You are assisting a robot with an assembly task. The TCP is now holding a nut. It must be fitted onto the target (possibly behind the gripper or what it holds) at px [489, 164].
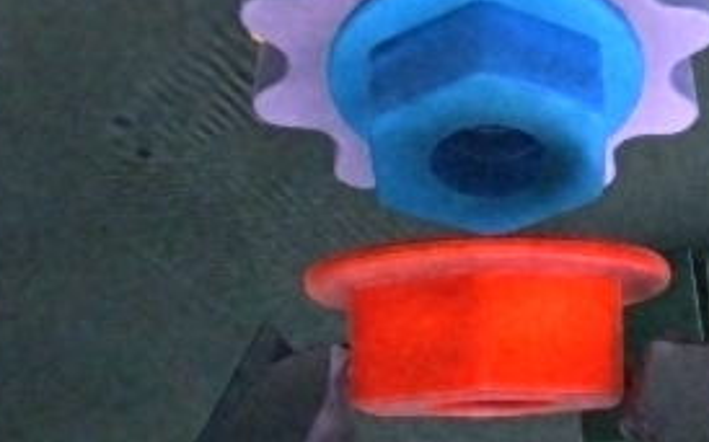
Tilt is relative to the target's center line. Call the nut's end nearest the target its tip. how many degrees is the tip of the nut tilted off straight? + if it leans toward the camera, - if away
+24°

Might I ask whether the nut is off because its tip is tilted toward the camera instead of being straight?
Yes

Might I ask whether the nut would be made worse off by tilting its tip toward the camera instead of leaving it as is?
Yes

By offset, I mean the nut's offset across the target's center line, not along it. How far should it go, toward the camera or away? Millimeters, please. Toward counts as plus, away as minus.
-1.8 mm
